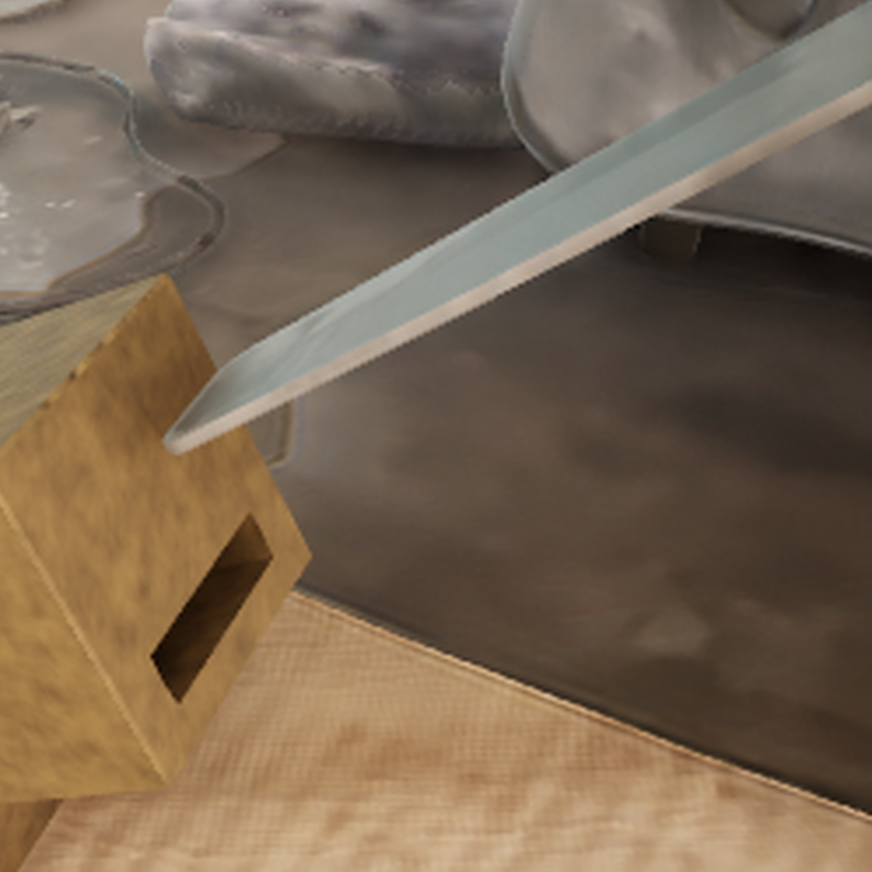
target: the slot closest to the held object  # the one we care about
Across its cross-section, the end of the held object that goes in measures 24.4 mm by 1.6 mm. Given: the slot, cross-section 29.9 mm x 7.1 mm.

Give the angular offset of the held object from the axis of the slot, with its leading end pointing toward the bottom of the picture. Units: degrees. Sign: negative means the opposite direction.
10
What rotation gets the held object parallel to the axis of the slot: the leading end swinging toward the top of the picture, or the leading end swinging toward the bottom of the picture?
up
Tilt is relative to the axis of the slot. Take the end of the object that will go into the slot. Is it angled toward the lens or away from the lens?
Away from the lens
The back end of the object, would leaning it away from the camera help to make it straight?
Yes
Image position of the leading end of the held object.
(192, 411)
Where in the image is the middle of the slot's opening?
(215, 603)
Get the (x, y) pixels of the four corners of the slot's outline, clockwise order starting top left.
(250, 509), (274, 556), (177, 707), (148, 657)
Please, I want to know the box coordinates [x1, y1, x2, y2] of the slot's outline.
[148, 509, 274, 707]
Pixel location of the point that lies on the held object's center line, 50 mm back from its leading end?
(559, 213)
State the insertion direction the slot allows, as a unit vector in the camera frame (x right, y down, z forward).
[-0.79, 0.17, 0.59]
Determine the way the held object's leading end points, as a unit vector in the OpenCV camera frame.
[-0.69, 0.33, 0.64]
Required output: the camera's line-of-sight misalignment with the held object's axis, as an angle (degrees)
53°
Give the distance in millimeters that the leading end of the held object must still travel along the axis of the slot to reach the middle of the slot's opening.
3 mm
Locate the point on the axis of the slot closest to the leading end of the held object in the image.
(235, 600)
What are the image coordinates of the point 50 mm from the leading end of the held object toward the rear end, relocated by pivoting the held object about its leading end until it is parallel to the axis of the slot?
(603, 302)
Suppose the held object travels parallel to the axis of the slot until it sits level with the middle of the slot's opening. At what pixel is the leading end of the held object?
(173, 416)
